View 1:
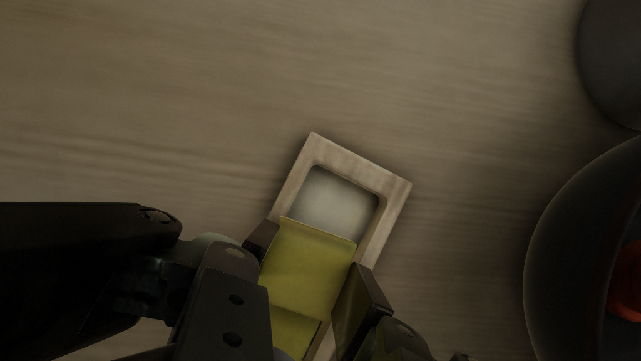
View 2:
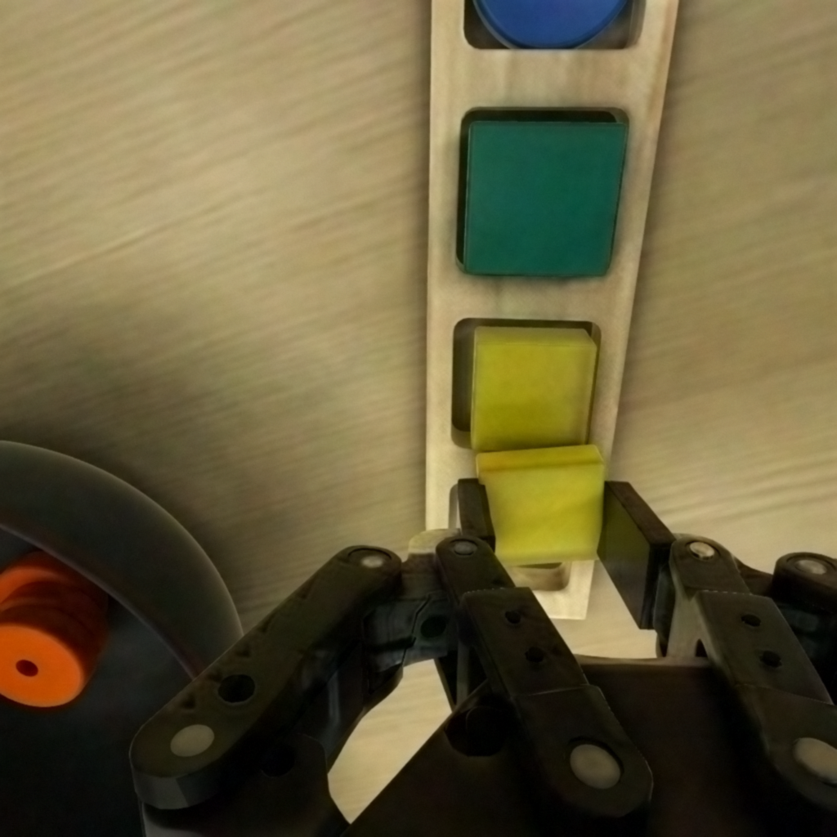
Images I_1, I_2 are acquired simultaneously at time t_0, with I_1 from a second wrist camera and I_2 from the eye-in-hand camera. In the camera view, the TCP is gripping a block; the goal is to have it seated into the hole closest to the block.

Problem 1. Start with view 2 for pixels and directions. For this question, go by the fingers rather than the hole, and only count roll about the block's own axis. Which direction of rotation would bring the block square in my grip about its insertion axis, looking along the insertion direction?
Clockwise
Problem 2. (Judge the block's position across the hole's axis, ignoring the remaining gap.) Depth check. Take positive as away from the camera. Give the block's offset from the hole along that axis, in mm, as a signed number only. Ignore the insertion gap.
-20.3
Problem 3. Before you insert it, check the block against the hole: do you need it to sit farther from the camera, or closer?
Farther
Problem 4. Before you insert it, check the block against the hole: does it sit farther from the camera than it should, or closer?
Closer
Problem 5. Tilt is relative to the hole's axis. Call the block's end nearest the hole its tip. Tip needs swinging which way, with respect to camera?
Away from the camera.
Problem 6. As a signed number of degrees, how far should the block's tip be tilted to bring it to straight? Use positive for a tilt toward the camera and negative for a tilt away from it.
-4.3°
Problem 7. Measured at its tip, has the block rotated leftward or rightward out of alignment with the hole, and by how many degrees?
Leftward, 1.8°
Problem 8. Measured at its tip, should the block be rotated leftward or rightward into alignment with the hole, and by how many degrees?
Rightward, 1.8°
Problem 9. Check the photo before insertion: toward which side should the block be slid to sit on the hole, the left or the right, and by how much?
The left, 9.5 mm
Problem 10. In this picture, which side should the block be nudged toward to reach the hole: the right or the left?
It should be nudged toward the left.
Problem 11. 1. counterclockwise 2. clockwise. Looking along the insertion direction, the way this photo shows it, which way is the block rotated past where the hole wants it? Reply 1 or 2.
1
